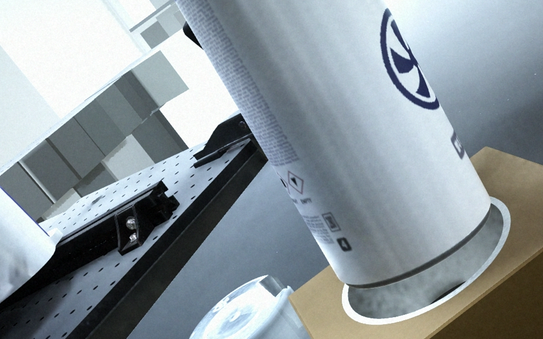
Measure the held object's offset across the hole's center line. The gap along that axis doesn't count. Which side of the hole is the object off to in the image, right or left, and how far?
Right, 0.8 mm

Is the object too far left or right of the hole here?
right

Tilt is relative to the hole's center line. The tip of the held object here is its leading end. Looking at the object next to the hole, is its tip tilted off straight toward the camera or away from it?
Its tip is tilted off toward the camera.

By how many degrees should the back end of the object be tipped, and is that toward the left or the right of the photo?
5°, toward the left.

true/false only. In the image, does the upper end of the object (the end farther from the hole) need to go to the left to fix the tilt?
true

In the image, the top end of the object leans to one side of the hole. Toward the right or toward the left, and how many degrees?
Toward the right, 5°
